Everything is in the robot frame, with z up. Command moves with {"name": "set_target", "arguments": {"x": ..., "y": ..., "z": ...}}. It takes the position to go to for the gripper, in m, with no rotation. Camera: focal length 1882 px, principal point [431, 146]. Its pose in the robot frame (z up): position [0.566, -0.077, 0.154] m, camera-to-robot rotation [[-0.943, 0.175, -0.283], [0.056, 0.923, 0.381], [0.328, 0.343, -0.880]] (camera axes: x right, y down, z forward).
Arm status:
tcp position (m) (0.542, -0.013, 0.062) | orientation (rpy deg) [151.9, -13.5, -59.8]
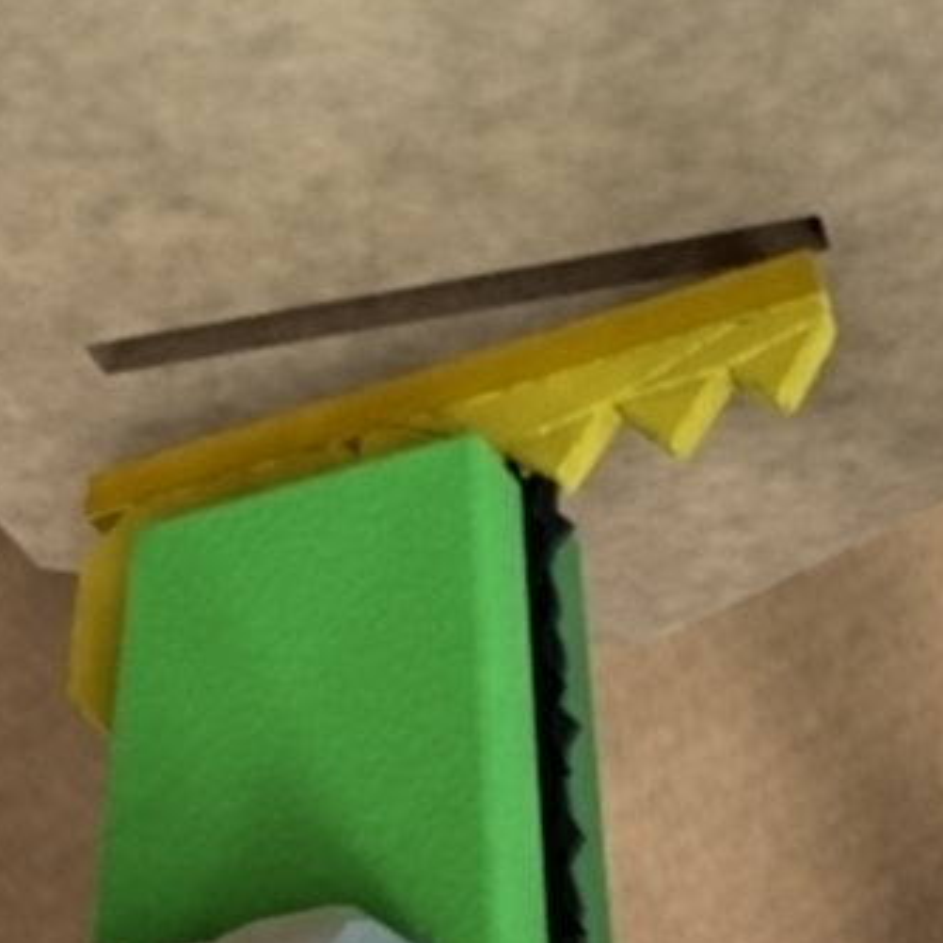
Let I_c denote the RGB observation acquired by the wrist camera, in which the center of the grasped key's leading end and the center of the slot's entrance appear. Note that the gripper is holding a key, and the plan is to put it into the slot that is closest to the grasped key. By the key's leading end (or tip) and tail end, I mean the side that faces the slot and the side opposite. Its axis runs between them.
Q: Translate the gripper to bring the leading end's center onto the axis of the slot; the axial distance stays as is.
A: {"name": "set_target", "arguments": {"x": 0.542, "y": -0.013, "z": 0.062}}
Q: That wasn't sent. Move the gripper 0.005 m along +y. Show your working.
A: Now at (0.542, -0.013, 0.062)
Move by (0.000, 0.005, 0.000)
x: 0.542 + 0.000 = 0.542
y: -0.013 + 0.005 = -0.008
z: 0.062 + 0.000 = 0.062
Answer: {"name": "set_target", "arguments": {"x": 0.542, "y": -0.008, "z": 0.062}}
